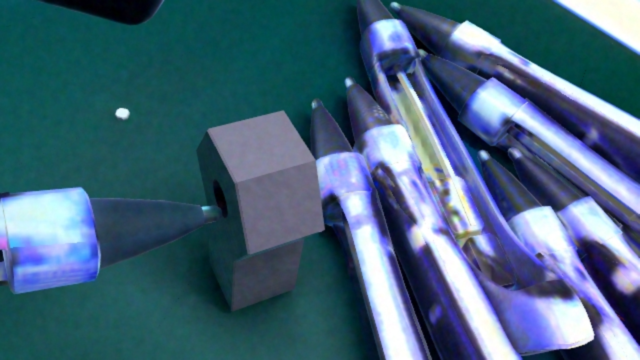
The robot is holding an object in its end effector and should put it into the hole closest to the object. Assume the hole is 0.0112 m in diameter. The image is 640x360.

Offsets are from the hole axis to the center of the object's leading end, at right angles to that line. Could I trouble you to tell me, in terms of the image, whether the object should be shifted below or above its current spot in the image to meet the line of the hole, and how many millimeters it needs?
Above, 3.5 mm

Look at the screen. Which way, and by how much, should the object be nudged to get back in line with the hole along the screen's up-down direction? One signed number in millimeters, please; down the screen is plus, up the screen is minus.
-3.5 mm

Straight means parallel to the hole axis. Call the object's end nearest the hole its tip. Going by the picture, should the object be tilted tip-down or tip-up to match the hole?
tip-up

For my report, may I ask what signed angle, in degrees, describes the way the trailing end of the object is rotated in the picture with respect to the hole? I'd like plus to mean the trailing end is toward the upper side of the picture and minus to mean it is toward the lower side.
+5.4°

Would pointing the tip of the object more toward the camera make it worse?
No

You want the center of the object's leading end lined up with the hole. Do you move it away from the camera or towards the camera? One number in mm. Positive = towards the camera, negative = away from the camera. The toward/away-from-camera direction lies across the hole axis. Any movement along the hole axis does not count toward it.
-6.8
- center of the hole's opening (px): (220, 198)
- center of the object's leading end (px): (220, 212)
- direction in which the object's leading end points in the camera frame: [0.85, -0.15, 0.50]
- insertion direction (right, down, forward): [0.89, -0.26, 0.38]
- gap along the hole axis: 2.6 mm
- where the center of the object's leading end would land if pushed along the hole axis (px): (229, 209)
